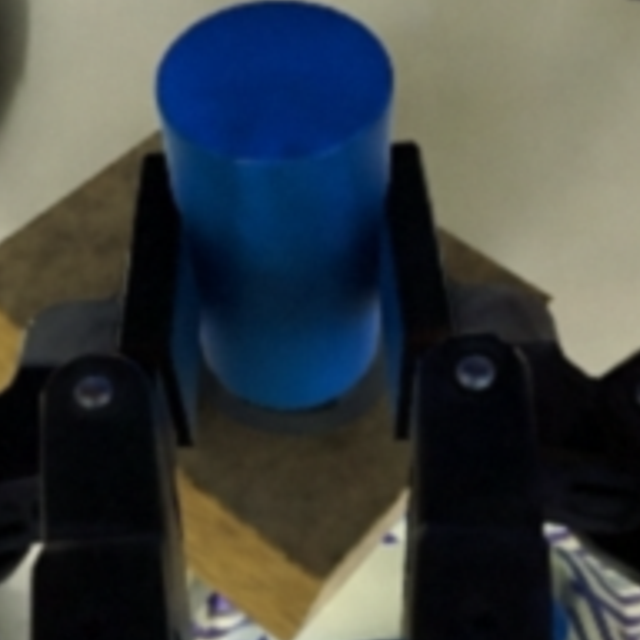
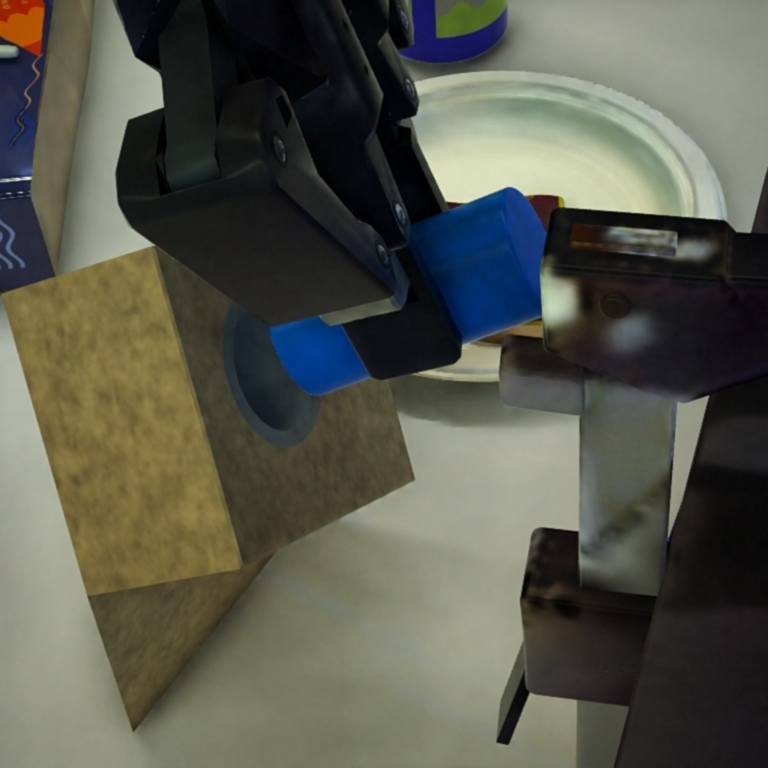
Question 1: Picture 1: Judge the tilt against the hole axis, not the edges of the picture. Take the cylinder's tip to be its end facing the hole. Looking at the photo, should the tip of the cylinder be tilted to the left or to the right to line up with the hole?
To the left.

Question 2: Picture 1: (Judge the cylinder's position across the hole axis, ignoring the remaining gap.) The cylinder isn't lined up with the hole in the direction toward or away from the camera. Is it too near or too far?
Too near
